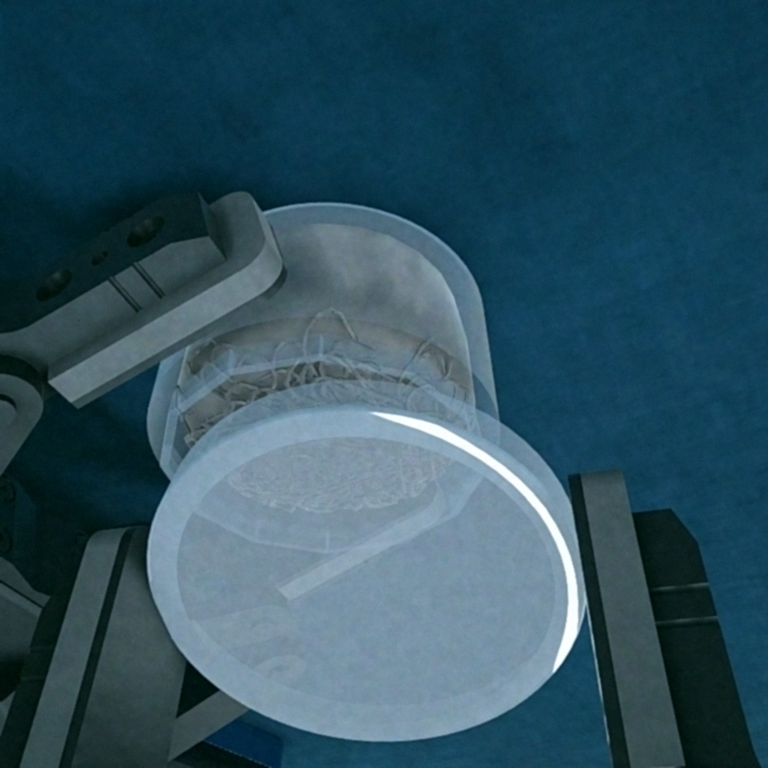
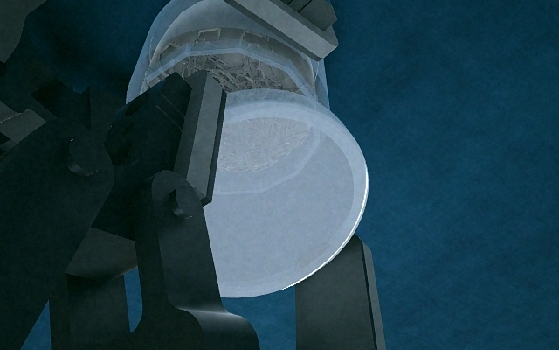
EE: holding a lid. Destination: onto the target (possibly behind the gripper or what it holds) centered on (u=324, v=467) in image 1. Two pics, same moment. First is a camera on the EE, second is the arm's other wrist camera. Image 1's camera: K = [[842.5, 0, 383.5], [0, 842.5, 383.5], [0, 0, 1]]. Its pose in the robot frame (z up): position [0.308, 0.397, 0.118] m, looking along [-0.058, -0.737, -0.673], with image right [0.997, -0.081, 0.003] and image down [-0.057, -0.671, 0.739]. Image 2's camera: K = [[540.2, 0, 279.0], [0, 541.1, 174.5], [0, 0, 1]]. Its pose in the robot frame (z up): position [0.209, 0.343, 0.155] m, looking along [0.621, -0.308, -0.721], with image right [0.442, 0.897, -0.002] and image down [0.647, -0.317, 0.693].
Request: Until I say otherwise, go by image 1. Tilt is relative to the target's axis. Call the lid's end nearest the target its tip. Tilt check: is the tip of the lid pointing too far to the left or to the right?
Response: right

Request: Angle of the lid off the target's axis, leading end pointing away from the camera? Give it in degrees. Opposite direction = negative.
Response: 17.8

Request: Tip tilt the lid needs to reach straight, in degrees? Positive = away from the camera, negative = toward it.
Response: -17.8°

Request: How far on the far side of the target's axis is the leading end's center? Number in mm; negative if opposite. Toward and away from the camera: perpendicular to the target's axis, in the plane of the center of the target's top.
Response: -5.7

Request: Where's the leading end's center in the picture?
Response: [367, 562]

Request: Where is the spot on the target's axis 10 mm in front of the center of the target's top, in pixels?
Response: [321, 519]

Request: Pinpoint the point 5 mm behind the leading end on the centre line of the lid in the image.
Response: [364, 586]

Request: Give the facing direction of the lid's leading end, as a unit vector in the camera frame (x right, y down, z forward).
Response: [0.08, -0.49, 0.87]

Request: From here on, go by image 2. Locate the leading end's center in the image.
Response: [252, 195]

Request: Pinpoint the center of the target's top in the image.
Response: [227, 130]

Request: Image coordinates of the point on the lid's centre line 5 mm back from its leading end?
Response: [256, 206]

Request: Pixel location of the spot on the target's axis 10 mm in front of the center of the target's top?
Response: [225, 153]

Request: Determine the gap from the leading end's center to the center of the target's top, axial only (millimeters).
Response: 20.8

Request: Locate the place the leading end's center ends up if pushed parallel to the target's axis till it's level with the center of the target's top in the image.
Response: [255, 143]

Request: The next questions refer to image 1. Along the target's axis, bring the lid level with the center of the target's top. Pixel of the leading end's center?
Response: [369, 447]
